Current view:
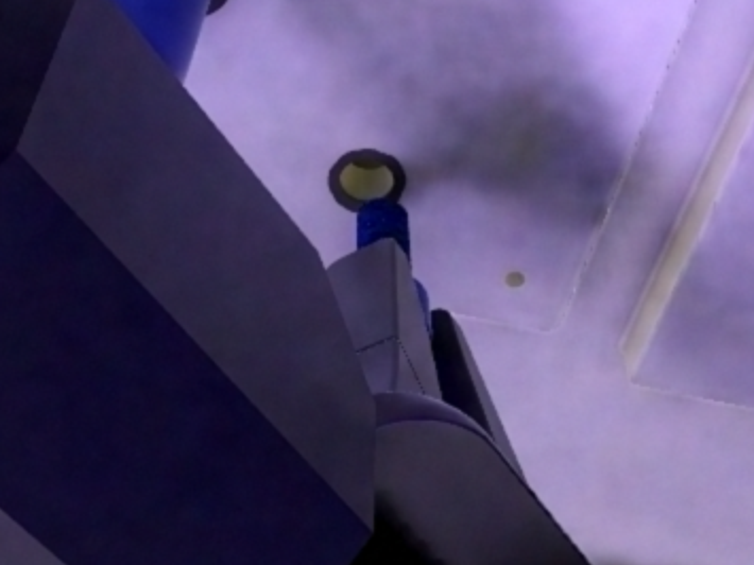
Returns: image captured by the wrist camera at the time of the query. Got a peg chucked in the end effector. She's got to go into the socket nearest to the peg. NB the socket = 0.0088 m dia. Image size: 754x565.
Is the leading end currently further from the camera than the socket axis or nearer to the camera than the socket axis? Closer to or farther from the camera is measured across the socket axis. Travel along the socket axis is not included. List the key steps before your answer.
Leading end at (382, 216), socket at (366, 181)
Gap along the axis ≈ 5.4 mm
Pushed straight in, it lands at (383, 196)
Its miss has a component of 13.9 px further from the camera
Scale that way ≈ 4.97 px/mm
Offset = 13.9 / 4.97 = 2.8 mm
=> further
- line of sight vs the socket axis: 35°
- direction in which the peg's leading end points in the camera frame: [0.04, -0.59, 0.80]
